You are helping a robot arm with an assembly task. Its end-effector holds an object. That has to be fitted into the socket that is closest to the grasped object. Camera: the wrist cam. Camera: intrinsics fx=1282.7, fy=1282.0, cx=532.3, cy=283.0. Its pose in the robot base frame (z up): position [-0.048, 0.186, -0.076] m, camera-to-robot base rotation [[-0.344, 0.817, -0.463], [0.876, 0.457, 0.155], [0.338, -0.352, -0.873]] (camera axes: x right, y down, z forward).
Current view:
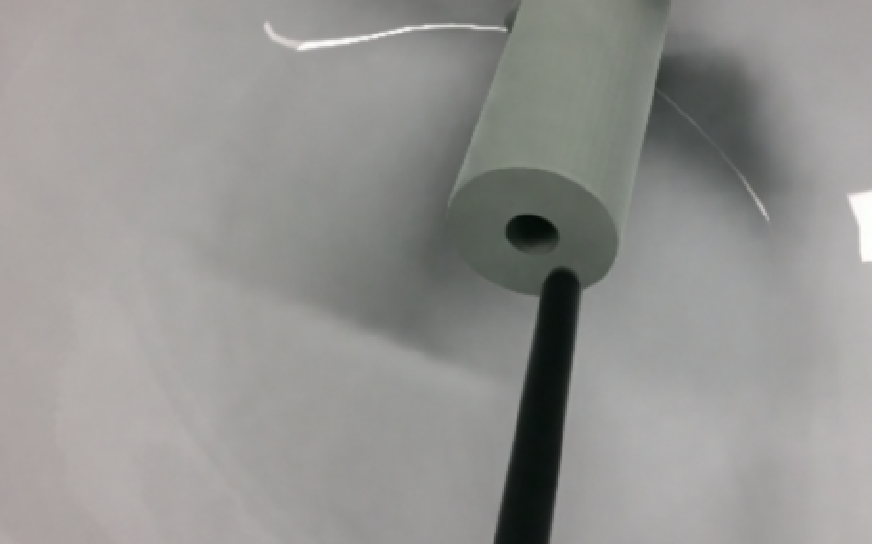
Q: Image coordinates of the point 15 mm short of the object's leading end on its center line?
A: [544, 396]
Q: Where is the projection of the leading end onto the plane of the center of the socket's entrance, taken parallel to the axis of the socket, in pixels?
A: [569, 254]
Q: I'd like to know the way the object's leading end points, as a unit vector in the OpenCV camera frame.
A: [0.13, -0.69, 0.71]
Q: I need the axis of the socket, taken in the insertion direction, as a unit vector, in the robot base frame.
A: [-0.95, -0.04, -0.29]
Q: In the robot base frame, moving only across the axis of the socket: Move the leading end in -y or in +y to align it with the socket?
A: -y
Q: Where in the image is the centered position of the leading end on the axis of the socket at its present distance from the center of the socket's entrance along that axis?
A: [526, 255]
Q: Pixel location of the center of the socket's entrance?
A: [532, 234]
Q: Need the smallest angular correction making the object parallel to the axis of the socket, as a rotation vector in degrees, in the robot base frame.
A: [1, 3, -3]
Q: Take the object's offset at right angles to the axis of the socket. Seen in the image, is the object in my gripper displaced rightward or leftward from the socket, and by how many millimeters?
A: Rightward, 3.9 mm
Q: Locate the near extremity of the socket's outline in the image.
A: [537, 215]
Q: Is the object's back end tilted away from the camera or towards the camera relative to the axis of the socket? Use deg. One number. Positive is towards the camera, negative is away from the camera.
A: +2
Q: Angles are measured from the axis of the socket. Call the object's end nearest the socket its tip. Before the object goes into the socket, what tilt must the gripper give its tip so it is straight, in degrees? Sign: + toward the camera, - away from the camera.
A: +2°
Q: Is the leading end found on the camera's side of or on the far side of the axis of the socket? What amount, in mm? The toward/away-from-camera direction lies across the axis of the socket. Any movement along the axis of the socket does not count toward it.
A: 1.3 mm to the far side
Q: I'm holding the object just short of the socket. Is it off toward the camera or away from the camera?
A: It's off away from the camera.
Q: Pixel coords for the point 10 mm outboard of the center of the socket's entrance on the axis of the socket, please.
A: [510, 310]
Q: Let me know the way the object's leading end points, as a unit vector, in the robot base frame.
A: [-0.94, -0.09, -0.34]
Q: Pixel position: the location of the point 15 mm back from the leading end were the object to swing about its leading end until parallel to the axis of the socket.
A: [533, 397]
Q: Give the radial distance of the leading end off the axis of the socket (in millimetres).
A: 4.1
